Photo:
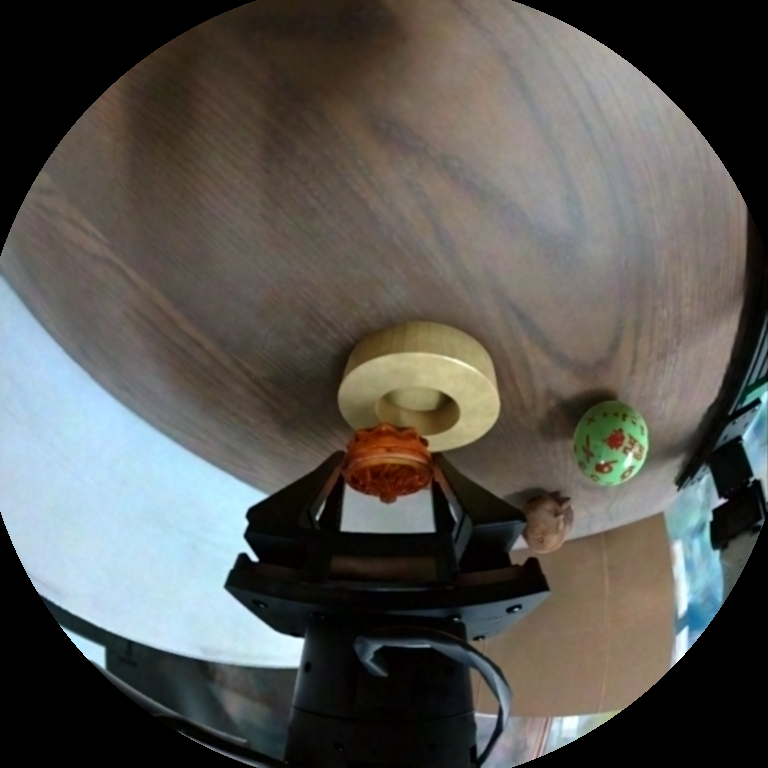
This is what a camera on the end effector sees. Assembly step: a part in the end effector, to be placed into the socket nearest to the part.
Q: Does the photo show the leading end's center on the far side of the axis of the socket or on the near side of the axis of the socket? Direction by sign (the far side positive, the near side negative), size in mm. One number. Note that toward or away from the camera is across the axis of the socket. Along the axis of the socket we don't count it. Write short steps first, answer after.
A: Leading end at [387, 446], socket at [417, 414]
Gap along the axis ≈ 21.3 mm
Pushed straight in, it lands at [391, 418]
Its miss has a component of 6.6 px to the far side
Scale that way ≈ 0.89 px/mm
Offset = 6.6 / 0.89 = 7.4 mm
So: 7.4
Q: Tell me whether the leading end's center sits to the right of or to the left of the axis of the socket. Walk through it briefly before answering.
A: Leading end at [387, 446], socket at [417, 414]
Gap along the axis ≈ 21.3 mm
Pushed straight in, it lands at [391, 418]
Its miss has a component of 25.3 px left
Scale that way ≈ 1.56 px/mm
Offset = 25.3 / 1.56 = 16.2 mm
So: left
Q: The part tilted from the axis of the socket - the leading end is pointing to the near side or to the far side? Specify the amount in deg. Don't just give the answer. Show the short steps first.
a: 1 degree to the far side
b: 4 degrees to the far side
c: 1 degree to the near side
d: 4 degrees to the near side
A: If it were straight, the part would be seen about 62° from end-on
It's seen about 58° from end-on
Its back end leans 62 - 58 = 4° to the near side, so its leading end points to the far side
So: b
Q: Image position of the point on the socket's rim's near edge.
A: [422, 386]
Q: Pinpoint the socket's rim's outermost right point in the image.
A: [459, 418]
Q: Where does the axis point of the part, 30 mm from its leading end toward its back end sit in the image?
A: [388, 491]
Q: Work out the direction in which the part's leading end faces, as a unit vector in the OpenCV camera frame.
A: [0.00, -0.70, 0.71]
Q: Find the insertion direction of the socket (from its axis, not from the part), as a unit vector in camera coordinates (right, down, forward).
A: [0.14, -0.75, 0.65]
